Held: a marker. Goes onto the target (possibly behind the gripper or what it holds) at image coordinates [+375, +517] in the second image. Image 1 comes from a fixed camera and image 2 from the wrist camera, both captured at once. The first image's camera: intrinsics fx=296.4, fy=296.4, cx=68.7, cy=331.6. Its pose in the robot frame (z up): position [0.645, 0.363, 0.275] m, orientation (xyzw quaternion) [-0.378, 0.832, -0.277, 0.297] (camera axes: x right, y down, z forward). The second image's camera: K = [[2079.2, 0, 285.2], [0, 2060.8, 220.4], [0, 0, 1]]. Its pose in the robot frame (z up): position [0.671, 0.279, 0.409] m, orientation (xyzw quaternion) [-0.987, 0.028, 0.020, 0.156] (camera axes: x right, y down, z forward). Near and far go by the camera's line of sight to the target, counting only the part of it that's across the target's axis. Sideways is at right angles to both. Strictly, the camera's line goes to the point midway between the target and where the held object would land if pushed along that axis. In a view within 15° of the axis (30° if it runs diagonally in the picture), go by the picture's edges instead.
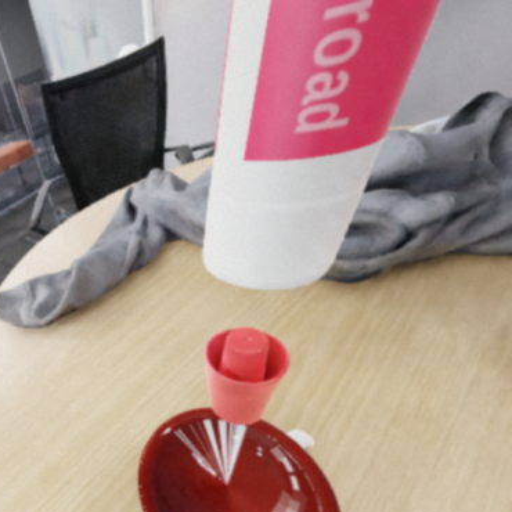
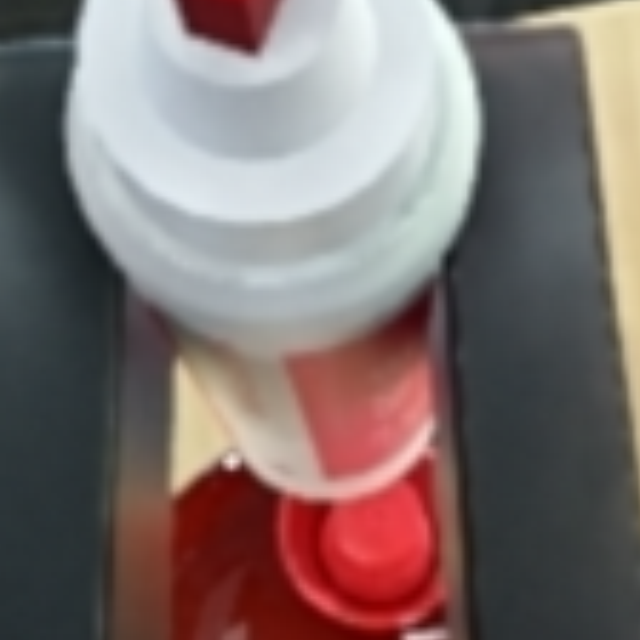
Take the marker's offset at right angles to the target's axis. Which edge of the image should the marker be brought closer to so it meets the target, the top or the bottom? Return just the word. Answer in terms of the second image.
bottom
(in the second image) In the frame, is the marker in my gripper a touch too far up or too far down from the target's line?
up
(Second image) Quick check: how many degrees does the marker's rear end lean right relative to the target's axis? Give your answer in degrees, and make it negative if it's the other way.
0
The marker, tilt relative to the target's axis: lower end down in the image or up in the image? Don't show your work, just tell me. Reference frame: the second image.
Up
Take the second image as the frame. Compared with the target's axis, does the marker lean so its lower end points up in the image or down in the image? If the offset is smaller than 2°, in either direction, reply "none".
Up
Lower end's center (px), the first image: (261, 260)
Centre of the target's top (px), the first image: (247, 339)
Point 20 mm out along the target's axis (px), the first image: (259, 271)
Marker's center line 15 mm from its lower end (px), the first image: (286, 160)
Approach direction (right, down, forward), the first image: [0.28, 0.69, 0.67]
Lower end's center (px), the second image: (329, 390)
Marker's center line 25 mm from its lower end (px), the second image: (320, 347)
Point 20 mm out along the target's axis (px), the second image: (373, 477)
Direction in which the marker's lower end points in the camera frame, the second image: [0.05, 0.20, 0.98]
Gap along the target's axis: 27.3 mm
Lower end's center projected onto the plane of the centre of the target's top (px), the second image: (337, 455)
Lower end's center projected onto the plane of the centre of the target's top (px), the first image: (243, 361)
